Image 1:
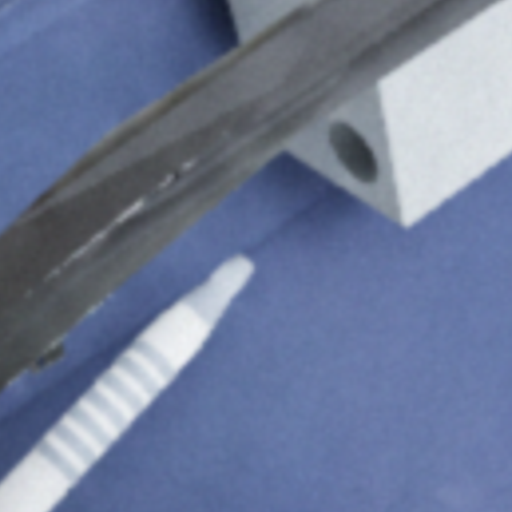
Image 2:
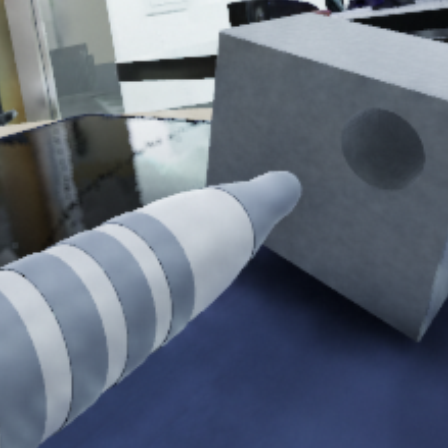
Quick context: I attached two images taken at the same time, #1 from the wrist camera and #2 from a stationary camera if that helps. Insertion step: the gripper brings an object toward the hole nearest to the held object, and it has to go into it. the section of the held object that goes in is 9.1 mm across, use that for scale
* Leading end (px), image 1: (247, 259)
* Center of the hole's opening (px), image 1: (353, 152)
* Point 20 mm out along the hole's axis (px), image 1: (268, 213)
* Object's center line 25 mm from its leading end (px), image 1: (153, 360)
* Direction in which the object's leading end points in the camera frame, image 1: [0.68, -0.71, 0.18]
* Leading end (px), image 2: (288, 186)
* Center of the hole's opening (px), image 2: (380, 149)
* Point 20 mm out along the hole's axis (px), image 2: (316, 195)
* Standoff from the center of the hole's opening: 29.3 mm
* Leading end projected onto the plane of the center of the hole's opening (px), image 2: (392, 119)
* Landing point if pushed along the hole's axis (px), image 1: (374, 168)
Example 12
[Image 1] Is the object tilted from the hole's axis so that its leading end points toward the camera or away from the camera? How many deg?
Away, 2°
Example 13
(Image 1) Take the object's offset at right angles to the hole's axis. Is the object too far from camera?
No
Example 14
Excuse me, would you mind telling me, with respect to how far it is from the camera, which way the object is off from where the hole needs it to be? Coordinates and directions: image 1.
Too near the camera
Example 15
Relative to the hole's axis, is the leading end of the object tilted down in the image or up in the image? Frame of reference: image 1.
Up
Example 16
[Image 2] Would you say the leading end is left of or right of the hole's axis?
Right
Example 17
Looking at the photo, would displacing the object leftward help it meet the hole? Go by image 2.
Yes
